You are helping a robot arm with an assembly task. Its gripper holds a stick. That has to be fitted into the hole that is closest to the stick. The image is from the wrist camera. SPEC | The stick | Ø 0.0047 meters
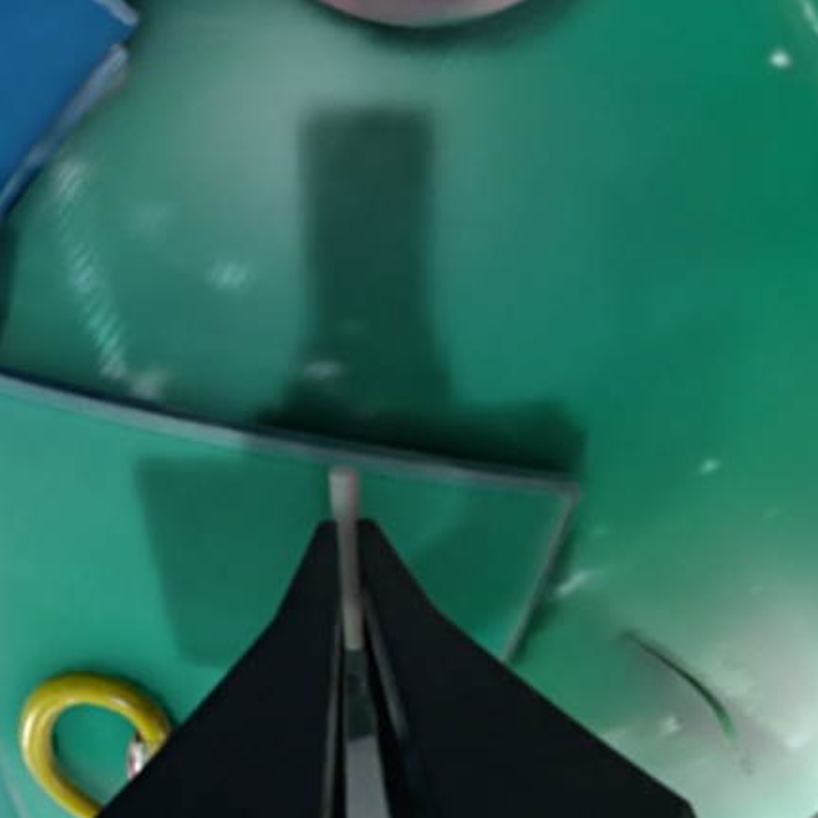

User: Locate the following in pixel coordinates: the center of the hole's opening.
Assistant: (344, 685)

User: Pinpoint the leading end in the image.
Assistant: (353, 642)

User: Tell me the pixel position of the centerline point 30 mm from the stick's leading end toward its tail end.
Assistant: (345, 510)

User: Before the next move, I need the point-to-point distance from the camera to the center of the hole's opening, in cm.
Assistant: 13.0 cm

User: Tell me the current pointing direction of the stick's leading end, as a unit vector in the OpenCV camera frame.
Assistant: [0.03, 0.98, 0.19]

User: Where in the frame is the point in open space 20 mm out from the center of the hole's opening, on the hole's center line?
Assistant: (340, 615)

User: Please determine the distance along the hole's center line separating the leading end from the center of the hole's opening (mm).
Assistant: 10.2 mm

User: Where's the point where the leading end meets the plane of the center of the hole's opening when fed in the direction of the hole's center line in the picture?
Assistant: (354, 676)

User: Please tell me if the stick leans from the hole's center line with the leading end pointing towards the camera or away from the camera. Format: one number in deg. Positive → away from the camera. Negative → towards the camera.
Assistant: -4

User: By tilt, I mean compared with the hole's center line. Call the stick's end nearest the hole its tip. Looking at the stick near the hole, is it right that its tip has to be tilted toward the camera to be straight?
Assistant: No

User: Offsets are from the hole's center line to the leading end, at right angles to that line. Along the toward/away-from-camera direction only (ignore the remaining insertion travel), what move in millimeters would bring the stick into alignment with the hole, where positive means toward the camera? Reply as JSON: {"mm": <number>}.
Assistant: {"mm": 2.5}

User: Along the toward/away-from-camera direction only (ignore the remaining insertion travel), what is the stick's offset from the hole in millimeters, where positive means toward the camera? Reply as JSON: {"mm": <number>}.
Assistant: {"mm": -2.5}

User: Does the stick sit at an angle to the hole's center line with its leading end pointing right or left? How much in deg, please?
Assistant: right, 1°

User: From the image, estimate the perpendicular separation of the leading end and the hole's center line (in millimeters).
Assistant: 3.3 mm
